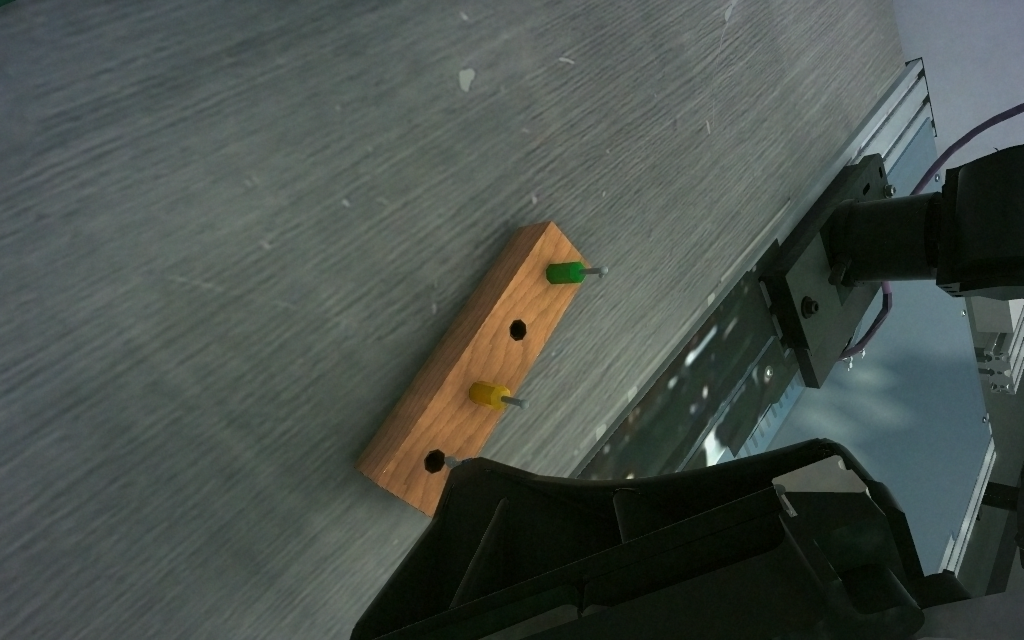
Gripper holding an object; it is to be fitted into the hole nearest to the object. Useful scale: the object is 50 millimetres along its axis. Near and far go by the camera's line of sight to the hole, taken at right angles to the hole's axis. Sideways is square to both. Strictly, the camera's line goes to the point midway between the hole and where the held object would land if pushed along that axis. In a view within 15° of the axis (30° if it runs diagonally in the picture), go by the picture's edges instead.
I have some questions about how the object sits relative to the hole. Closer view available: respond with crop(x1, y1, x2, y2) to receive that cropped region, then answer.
crop(390, 390, 490, 490)
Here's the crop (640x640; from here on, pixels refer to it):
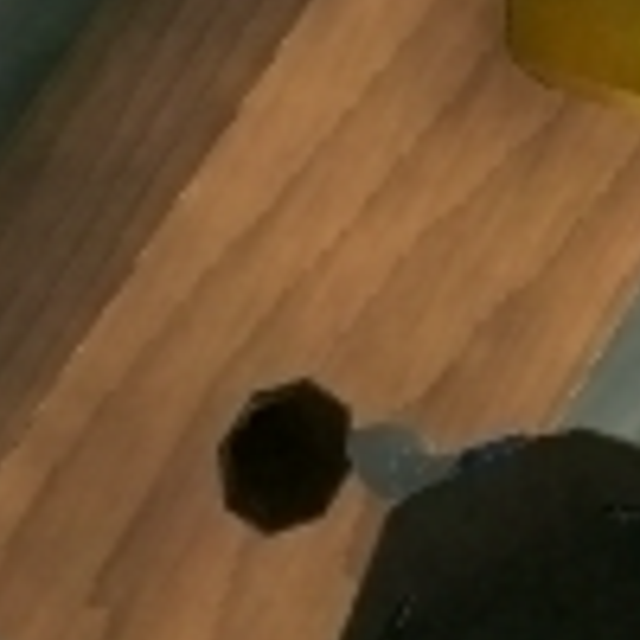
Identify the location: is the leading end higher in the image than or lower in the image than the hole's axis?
Higher
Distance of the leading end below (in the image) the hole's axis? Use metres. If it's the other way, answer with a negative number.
-0.0026
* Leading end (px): (356, 441)
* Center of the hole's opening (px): (287, 457)
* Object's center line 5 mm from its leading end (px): (396, 462)
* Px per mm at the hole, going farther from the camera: 14.0
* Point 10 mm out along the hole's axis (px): (366, 498)
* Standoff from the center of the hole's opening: 0.0054 m
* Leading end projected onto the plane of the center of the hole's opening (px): (313, 420)
